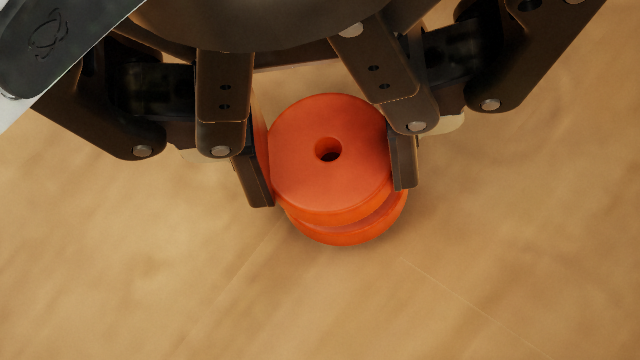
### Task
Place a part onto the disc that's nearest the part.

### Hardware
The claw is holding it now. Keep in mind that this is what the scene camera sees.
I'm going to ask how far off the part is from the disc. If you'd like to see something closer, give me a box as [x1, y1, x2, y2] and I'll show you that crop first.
[190, 0, 440, 250]
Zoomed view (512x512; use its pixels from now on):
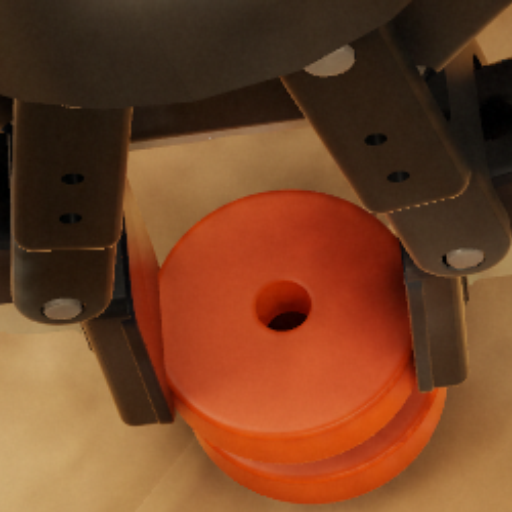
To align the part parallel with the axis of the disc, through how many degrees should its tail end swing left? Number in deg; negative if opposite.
1
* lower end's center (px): [291, 341]
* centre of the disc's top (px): [308, 355]
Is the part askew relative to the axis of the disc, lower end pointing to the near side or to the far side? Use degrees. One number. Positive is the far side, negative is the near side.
-1
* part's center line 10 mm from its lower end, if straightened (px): [283, 312]
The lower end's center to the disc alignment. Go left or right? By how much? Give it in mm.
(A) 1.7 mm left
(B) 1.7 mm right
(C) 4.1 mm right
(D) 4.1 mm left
B
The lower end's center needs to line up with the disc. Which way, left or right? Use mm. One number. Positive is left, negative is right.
-1.7
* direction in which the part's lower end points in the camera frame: [0.11, 0.40, 0.91]
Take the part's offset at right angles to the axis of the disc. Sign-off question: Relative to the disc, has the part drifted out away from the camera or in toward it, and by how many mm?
Out away from the camera, 1.6 mm
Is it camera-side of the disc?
No.
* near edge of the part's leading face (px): [326, 461]
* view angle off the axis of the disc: 23°
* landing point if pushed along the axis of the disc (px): [293, 348]
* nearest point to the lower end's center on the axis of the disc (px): [306, 348]
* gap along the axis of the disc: 2.5 mm
